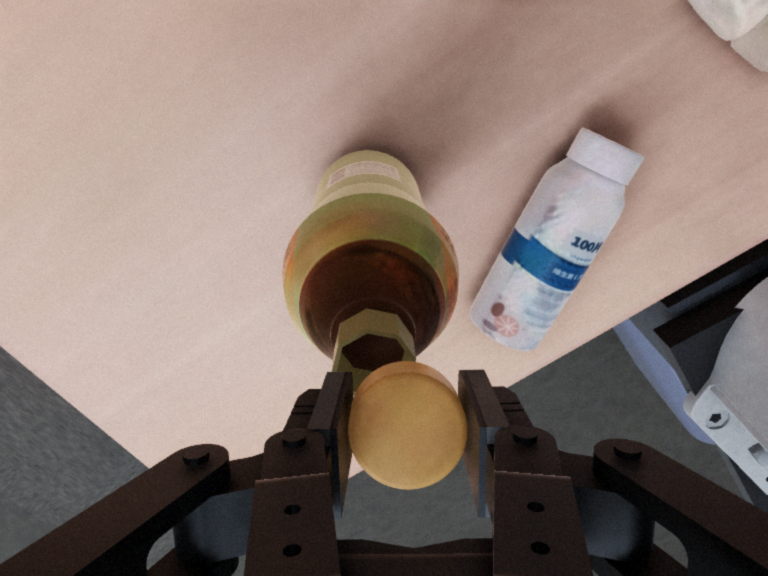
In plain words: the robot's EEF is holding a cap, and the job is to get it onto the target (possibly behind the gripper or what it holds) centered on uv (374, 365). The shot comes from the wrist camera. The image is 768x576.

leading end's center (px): (405,414)
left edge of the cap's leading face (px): (350,417)
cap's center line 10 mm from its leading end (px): (406,425)
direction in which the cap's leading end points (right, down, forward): [0.02, -0.06, 1.00]
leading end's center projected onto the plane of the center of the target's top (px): (402,381)

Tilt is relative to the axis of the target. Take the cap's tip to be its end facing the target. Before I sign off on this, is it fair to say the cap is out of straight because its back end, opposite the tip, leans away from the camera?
No

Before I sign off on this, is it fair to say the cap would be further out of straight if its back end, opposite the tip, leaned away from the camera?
No

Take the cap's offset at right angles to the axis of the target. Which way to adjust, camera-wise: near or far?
Near.

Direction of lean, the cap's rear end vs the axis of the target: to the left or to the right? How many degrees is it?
1° left

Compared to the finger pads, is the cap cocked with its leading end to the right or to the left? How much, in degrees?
0°
